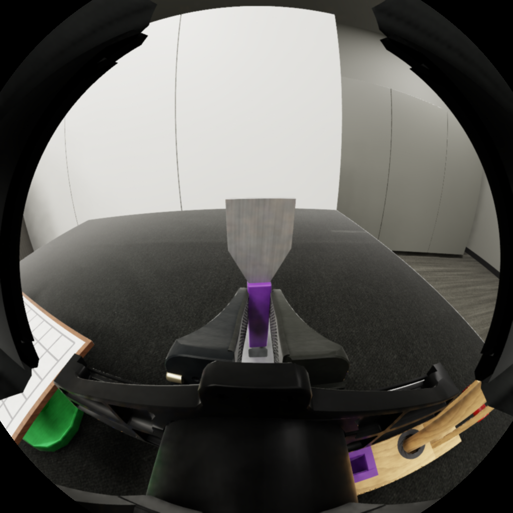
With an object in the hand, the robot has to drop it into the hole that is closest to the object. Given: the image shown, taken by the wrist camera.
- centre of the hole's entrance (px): (258, 352)
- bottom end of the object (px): (257, 343)
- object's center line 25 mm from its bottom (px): (258, 323)
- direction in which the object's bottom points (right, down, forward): [-0.01, 0.86, 0.51]
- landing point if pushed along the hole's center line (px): (257, 345)

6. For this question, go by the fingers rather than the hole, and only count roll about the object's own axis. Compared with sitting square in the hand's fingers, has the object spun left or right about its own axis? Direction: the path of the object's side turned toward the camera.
right

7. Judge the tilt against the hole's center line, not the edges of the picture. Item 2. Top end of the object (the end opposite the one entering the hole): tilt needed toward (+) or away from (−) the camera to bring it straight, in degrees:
-4°

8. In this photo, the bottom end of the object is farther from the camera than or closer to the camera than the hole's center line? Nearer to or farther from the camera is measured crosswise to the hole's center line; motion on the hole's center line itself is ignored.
farther

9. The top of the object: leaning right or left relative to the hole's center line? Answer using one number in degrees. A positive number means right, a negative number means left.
1

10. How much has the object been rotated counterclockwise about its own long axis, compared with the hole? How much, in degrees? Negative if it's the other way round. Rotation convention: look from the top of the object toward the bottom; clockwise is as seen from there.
4
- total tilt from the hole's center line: 4°
